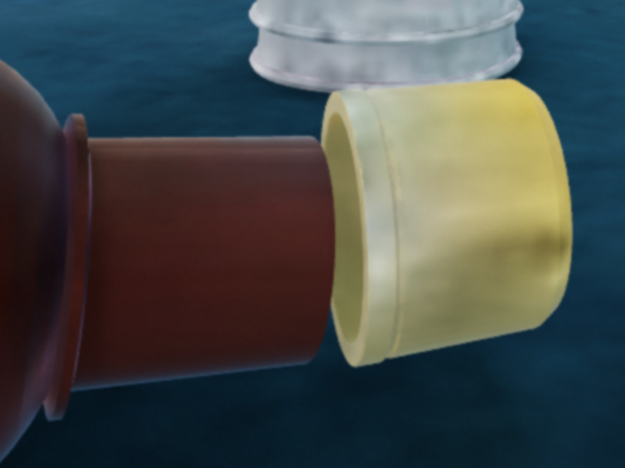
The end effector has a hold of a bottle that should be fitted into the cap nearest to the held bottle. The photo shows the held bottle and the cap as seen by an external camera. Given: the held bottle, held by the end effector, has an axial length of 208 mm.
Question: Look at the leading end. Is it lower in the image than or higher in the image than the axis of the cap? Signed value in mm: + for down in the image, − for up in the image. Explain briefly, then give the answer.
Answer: Leading end at (306, 247), cap at (341, 226)
Gap along the axis ≈ 4.0 mm
Pushed straight in, it lands at (343, 241)
Its miss has a component of 15.8 px down in the image
Scale that way ≈ 8.87 px/mm
Offset = 15.8 / 8.87 = 1.8 mm
Final answer: 1.8
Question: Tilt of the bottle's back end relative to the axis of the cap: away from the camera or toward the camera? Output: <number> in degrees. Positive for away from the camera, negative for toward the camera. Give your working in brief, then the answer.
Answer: If it were straight, the bottle would be seen about 83° from end-on
It's seen about 75° from end-on
Its back end leans 83 - 75 = 8° toward the camera, so its leading end points away from the camera
Final answer: -8
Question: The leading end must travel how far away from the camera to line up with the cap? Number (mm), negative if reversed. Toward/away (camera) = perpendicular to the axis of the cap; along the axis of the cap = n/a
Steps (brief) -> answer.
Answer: Leading end at (306, 247), cap at (341, 226)
Gap along the axis ≈ 4.0 mm
Pushed straight in, it lands at (343, 241)
Its miss has a component of 0.3 px toward the camera
Scale that way ≈ 1.43 px/mm
Offset = 0.3 / 1.43 = 0.2 mm
Final answer: 0.2
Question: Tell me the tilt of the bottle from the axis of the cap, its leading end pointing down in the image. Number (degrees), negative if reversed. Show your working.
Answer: Leading end at (306, 247)
20 mm back along its center line: (110, 261)
If it were straight, that would be at (109, 277)
The difference has a component of 15.5 px up in the image
At about 9.81 px/mm, that's 15.5 / 9.81 = 1.6 mm
Its back end leans asin(1.6 / 20) = 5° that way, so its leading end points down in the image
Final answer: 5
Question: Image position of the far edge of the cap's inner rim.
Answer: (324, 229)
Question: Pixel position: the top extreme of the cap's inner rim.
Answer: (333, 113)
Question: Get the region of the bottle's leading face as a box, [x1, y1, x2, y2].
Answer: [279, 136, 338, 363]
